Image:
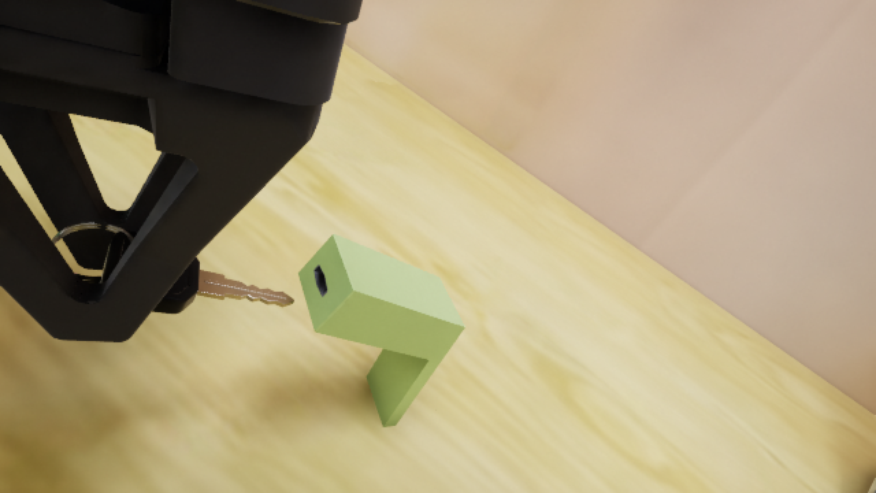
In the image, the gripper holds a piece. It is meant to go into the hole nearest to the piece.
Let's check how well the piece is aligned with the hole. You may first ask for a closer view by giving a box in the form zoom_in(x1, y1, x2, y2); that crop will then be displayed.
zoom_in(170, 240, 360, 430)
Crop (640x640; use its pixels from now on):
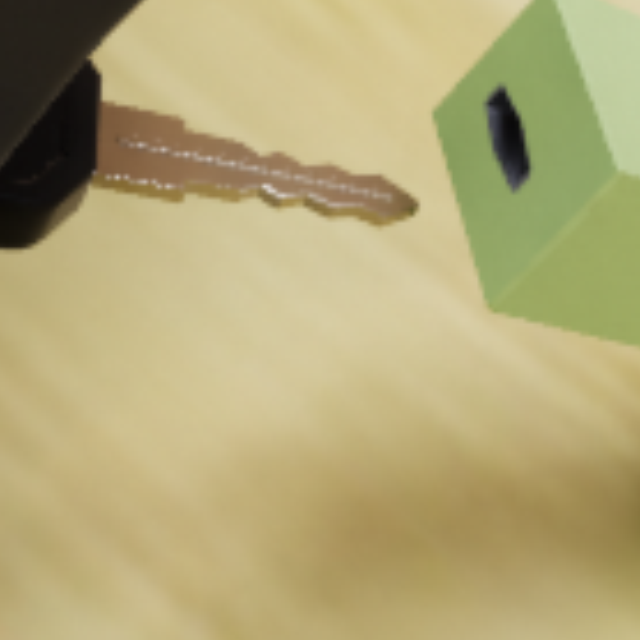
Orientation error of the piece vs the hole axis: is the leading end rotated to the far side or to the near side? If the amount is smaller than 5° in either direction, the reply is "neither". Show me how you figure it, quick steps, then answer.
If it were straight, the piece would be seen about 58° from end-on
It's seen about 71° from end-on
Its tail end leans 71 - 58 = 13° to the far side, so its leading end points to the near side
Final answer: near side
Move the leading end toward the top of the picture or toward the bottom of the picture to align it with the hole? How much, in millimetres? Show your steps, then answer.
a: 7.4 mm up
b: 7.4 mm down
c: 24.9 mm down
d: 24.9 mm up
Leading end at x=415, y=208, hole at x=507, y=136
Gap along the axis ≈ 2.7 mm
Pushed straight in, it lands at x=444, y=216
Its miss has a component of 94.6 px toward the bottom of the picture
Scale that way ≈ 12.74 px/mm
Offset = 94.6 / 12.74 = 7.4 mm
Final answer: a
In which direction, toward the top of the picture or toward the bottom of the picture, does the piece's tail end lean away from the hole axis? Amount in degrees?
down, 4°
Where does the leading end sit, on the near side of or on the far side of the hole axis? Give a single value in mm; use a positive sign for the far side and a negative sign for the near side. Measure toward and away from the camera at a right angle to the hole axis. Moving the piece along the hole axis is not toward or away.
+4.8
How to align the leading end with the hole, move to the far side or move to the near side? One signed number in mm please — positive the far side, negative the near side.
-4.8
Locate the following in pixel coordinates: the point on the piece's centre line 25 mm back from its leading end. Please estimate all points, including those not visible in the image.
x=84, y=140
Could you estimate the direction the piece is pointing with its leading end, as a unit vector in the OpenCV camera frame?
[0.81, 0.25, 0.54]
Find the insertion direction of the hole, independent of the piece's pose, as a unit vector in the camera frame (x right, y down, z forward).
[0.65, 0.31, 0.70]
